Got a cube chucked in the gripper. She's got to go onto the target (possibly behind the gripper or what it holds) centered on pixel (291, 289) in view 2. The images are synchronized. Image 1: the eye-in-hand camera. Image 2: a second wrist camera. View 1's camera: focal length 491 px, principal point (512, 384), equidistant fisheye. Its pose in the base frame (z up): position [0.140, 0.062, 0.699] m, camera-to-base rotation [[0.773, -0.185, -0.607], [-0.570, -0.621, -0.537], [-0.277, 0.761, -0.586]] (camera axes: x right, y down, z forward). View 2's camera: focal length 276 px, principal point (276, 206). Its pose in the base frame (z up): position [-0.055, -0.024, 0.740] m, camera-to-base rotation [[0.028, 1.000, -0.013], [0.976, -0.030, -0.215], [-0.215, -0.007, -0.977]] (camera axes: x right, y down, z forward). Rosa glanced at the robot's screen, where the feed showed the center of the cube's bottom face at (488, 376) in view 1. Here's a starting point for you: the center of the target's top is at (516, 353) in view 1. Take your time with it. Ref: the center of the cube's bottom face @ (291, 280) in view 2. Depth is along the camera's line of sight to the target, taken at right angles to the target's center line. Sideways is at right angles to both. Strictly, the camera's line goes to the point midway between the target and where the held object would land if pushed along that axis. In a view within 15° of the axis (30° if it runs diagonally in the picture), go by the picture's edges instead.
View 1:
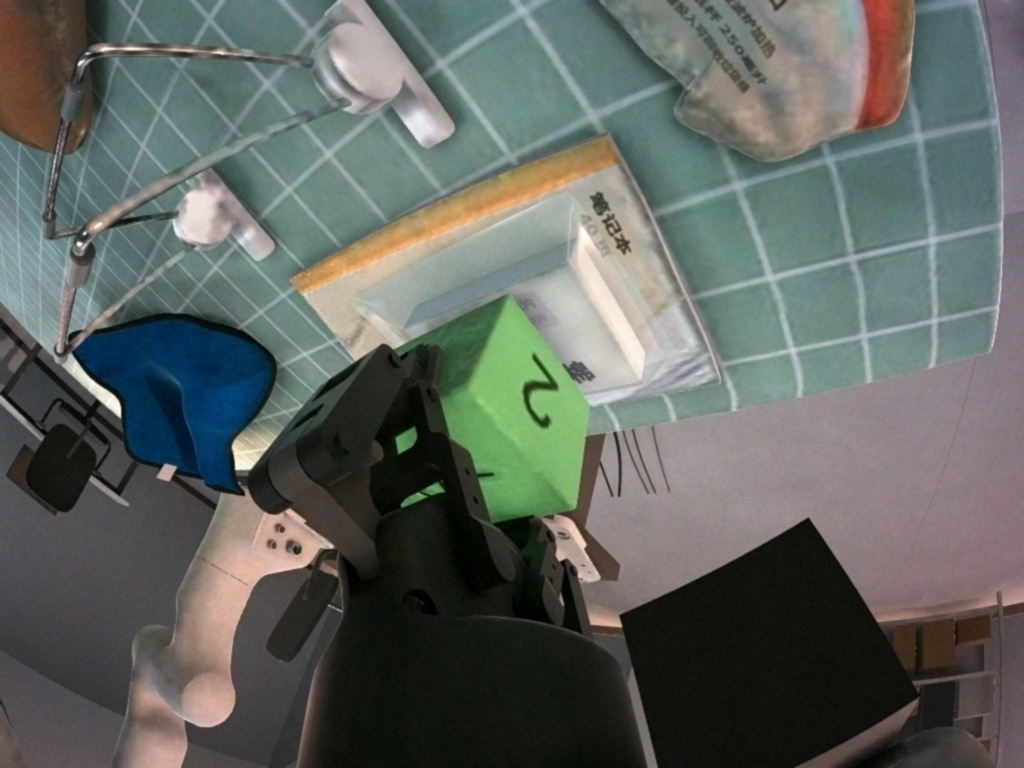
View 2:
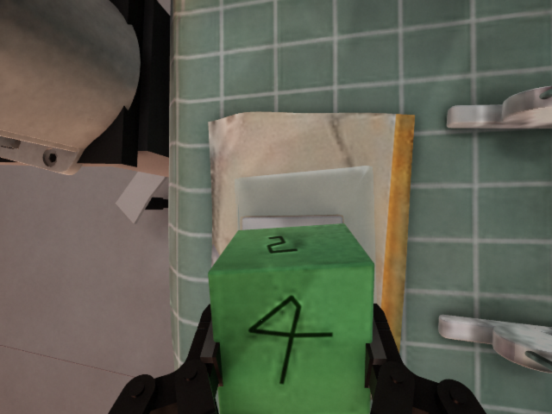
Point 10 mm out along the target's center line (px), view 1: (511, 368)
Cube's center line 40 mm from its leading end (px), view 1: (465, 434)
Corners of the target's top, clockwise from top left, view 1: (390, 327), (571, 252), (656, 383), (481, 417)
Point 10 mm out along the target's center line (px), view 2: (289, 293)
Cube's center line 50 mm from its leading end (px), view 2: (291, 328)
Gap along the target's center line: 15.0 mm
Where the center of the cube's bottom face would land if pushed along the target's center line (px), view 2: (295, 274)
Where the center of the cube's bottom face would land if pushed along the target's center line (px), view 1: (497, 353)
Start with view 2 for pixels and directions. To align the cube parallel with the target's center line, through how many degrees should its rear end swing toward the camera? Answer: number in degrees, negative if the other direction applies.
5.5
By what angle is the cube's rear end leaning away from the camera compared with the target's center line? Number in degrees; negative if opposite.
5.5
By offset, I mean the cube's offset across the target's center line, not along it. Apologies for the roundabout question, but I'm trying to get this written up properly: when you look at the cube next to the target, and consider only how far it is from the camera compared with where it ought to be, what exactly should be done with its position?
Move it farther from the camera
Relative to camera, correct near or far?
Far
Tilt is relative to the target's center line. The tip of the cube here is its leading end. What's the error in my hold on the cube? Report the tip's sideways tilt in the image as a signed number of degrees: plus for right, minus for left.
-13.3°
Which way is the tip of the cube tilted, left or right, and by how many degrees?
Left, 13.3 degrees
